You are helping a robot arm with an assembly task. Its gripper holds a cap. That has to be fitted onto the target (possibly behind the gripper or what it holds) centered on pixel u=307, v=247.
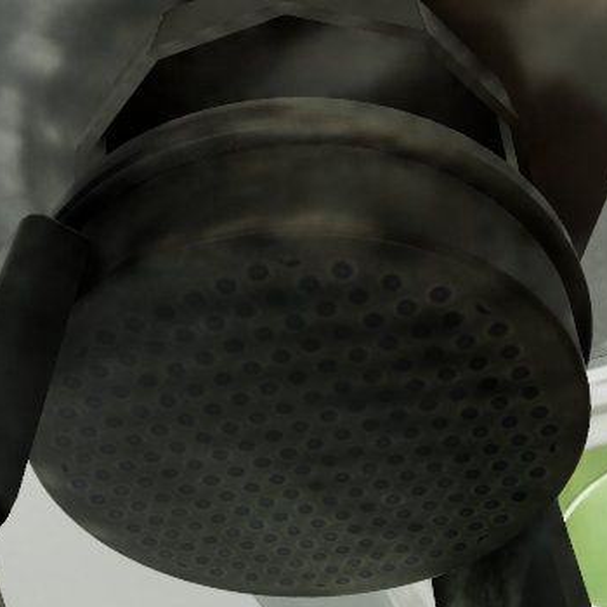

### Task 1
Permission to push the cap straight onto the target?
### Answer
No. Tilt the cap's rear end 6 deg to the near side, pivoting on its leading end. Shift the cap 10.8 mm to the near side. Then push it straight on.
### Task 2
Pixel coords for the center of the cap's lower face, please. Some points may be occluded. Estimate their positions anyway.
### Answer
(307, 352)
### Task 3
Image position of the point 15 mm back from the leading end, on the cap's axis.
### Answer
(307, 437)
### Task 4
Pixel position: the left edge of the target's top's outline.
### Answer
(69, 247)
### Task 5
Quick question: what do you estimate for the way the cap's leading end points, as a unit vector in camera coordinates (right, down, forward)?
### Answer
[-0.04, -0.71, 0.70]
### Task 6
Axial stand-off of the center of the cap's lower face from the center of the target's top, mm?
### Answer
9.1 mm
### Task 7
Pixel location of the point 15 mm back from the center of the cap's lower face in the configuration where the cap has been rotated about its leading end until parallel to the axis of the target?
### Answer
(307, 428)
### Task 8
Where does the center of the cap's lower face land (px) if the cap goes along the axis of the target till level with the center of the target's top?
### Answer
(307, 313)
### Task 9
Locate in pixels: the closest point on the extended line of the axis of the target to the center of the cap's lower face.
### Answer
(308, 285)
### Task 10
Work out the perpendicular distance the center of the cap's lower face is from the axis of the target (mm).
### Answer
10.8 mm
